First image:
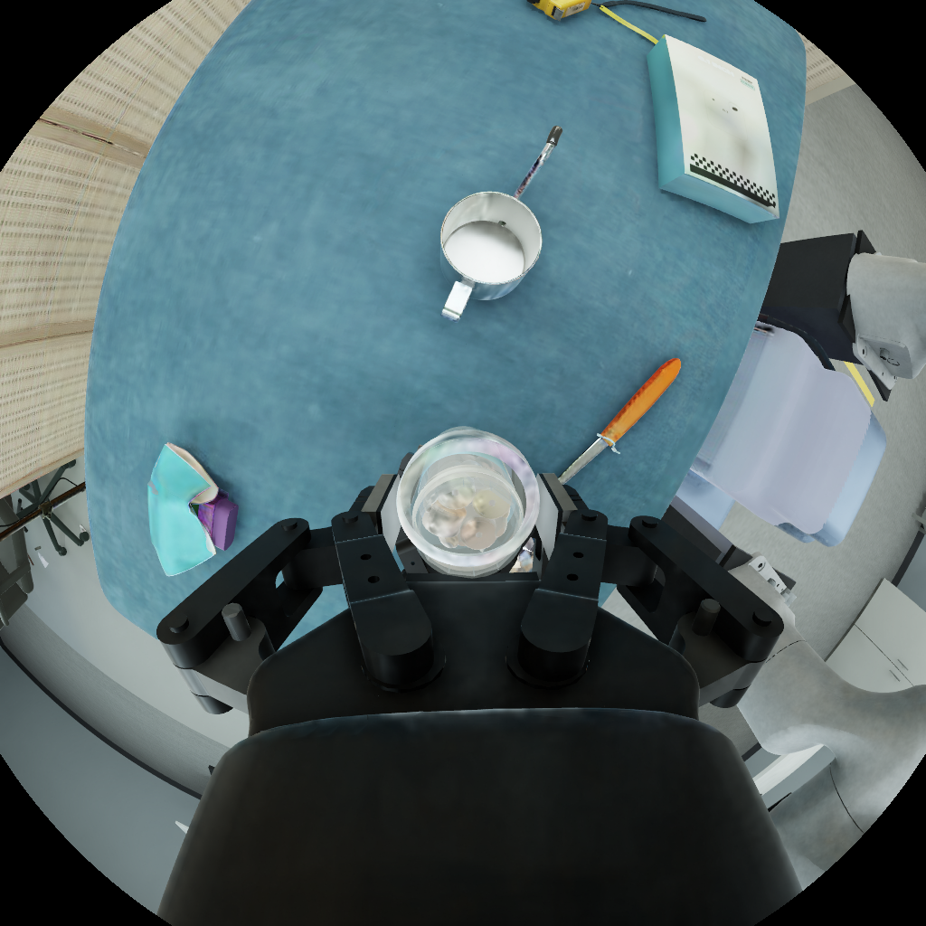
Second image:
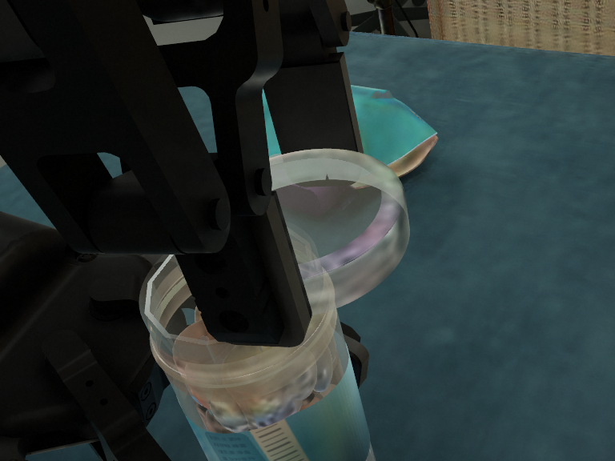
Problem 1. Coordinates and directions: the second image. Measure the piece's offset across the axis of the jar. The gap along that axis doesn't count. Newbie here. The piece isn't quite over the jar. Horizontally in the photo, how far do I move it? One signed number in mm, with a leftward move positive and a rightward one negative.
+22 mm
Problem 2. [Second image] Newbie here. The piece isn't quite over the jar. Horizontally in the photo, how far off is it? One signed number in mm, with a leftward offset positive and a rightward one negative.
-22 mm
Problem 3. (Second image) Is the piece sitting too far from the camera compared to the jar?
No
